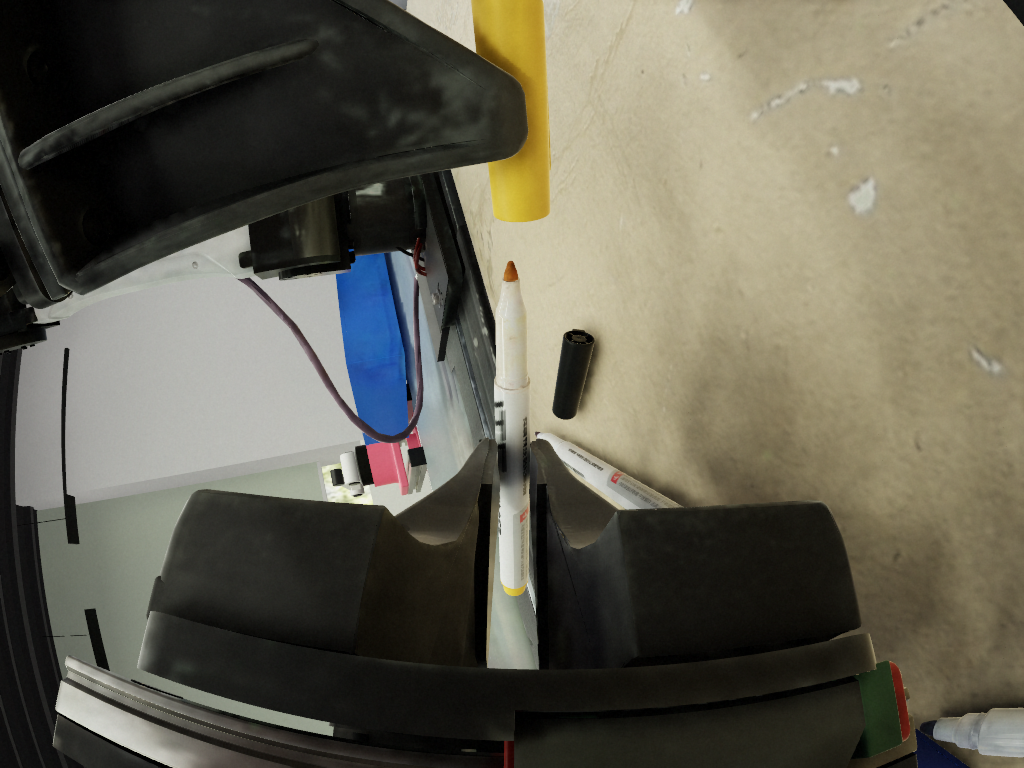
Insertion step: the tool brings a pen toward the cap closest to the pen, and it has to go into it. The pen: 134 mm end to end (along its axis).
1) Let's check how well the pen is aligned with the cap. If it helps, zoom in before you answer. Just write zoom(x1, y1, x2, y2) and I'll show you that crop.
zoom(380, 110, 690, 420)
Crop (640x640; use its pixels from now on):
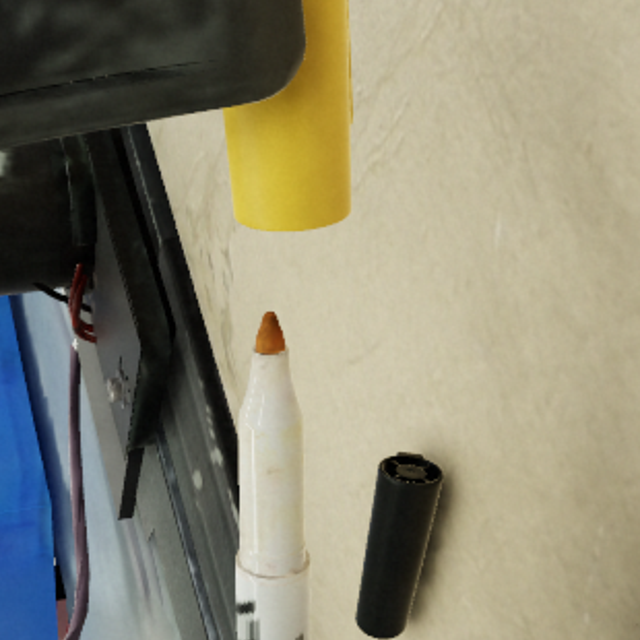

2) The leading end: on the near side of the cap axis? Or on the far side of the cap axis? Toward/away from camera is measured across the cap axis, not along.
Far side

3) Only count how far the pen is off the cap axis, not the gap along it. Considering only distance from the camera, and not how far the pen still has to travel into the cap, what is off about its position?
It is too far from the camera

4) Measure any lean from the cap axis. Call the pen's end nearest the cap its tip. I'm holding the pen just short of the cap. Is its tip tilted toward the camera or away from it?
Away from the camera.

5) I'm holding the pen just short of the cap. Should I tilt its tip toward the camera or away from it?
Toward the camera.

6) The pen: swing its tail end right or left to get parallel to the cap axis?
Right

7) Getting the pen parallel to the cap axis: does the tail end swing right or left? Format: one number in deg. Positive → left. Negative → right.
-4

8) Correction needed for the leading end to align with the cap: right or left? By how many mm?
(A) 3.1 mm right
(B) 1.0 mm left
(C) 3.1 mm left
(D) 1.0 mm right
A

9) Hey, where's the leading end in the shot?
(270, 312)

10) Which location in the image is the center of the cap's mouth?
(292, 212)

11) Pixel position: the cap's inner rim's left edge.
(241, 216)

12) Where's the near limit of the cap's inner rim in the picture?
(295, 229)

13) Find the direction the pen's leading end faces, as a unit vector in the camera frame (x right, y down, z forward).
[-0.01, -0.83, -0.55]

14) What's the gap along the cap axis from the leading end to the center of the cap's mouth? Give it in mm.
17.9 mm

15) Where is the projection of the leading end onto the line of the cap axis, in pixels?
(304, 381)

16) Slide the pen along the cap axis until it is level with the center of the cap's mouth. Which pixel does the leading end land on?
(258, 163)
